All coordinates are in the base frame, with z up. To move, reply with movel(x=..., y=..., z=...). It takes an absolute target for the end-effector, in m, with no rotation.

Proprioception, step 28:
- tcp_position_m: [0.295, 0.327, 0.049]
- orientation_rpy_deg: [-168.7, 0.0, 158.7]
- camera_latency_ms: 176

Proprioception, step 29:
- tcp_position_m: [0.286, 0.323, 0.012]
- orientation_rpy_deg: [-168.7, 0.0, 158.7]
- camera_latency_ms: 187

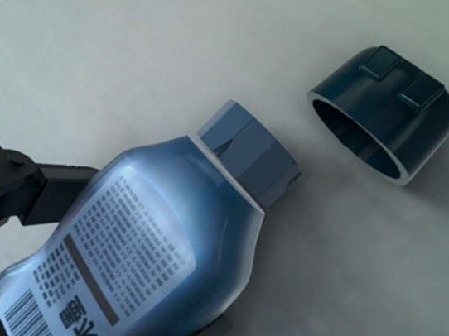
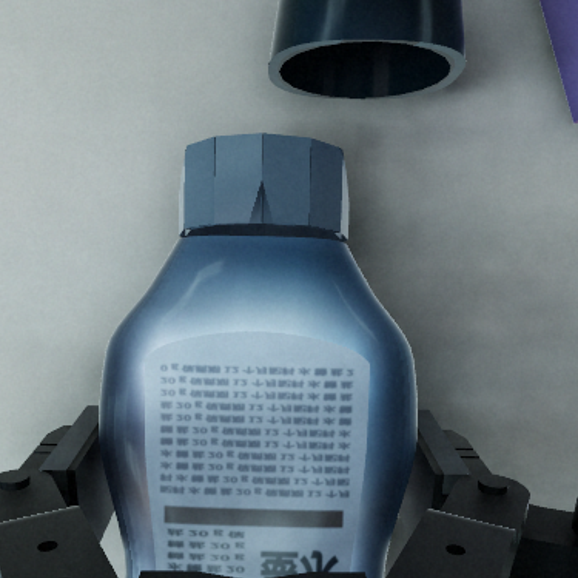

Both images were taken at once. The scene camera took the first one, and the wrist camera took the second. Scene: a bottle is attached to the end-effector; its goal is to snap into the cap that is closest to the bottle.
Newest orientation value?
[-168.7, 0.0, 158.7]
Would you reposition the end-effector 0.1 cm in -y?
movel(x=0.286, y=0.322, z=0.012)
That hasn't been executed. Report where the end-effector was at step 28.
[0.295, 0.327, 0.049]
